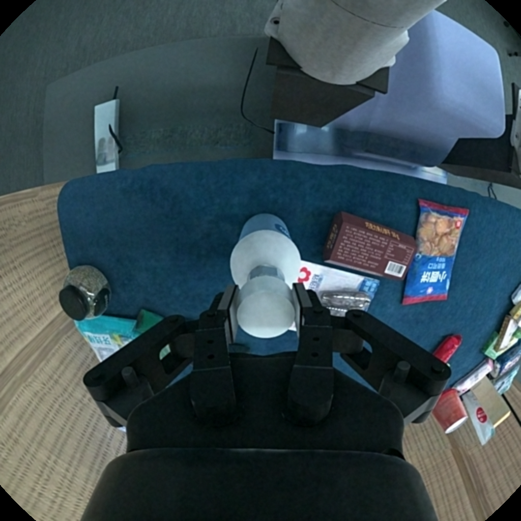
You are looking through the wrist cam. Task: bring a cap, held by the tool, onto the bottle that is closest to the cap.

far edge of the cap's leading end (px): (265, 322)
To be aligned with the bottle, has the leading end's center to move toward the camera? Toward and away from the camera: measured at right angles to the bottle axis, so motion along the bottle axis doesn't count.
no
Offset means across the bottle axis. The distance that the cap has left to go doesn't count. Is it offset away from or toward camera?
Toward
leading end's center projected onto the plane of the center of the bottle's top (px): (265, 279)
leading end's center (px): (265, 300)
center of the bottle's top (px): (266, 290)
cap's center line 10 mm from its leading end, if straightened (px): (265, 309)
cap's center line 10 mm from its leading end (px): (265, 309)
